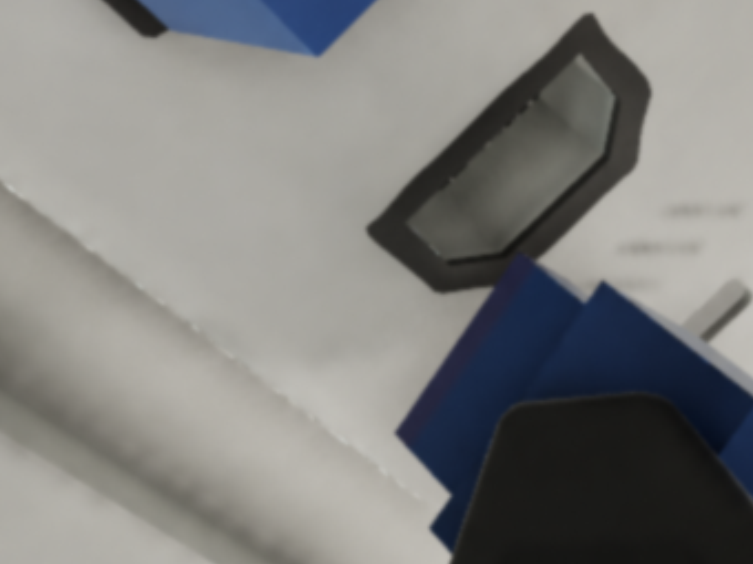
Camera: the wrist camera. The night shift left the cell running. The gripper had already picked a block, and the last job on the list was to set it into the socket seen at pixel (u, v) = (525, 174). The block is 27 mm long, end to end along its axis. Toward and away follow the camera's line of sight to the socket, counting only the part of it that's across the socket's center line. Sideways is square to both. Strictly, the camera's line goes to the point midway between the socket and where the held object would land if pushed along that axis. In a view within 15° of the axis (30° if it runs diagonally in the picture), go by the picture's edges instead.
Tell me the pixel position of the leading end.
(489,360)
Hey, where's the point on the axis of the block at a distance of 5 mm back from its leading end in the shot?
(525,393)
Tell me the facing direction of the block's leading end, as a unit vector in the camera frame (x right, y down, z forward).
[-0.46, -0.46, 0.75]
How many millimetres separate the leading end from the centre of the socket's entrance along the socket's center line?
8.7 mm
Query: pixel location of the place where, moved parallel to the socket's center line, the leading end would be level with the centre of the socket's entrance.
(439,300)
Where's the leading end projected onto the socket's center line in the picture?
(581,229)
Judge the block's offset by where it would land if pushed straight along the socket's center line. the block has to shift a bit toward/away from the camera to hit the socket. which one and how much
toward, 3.7 mm
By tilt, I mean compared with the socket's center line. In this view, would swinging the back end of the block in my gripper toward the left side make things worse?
No
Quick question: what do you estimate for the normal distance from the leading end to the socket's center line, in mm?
12.2 mm
